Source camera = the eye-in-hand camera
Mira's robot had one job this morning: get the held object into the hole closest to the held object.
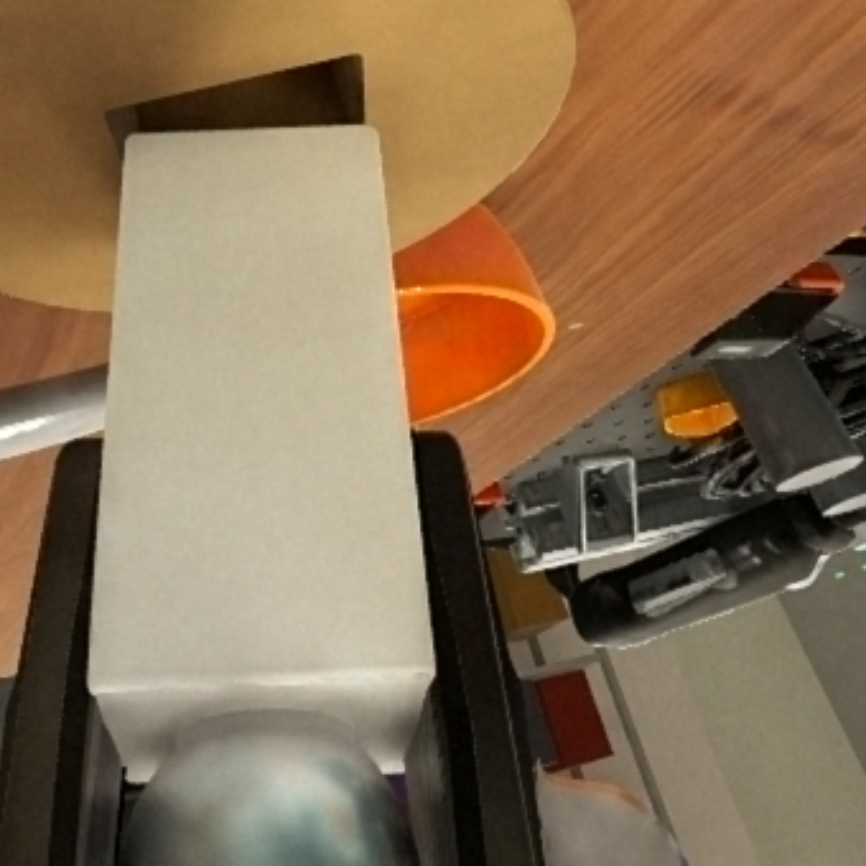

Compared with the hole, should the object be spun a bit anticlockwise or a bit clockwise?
anticlockwise
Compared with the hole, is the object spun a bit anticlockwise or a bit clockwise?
clockwise
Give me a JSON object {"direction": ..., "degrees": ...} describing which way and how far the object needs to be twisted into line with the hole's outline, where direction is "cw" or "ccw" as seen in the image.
{"direction": "ccw", "degrees": 5}
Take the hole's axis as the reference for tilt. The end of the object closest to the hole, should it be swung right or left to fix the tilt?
It should be swung left.
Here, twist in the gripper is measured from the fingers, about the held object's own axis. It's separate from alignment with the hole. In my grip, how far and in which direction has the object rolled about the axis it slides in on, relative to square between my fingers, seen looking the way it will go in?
2° counterclockwise
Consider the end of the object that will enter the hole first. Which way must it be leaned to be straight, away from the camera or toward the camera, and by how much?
Toward the camera, 9°
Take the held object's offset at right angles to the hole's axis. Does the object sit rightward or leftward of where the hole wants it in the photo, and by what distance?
Leftward, 0.6 mm
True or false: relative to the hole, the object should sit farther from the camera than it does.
False
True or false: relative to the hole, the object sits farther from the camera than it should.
True
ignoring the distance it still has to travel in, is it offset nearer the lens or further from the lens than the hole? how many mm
further from the lens, 3.9 mm
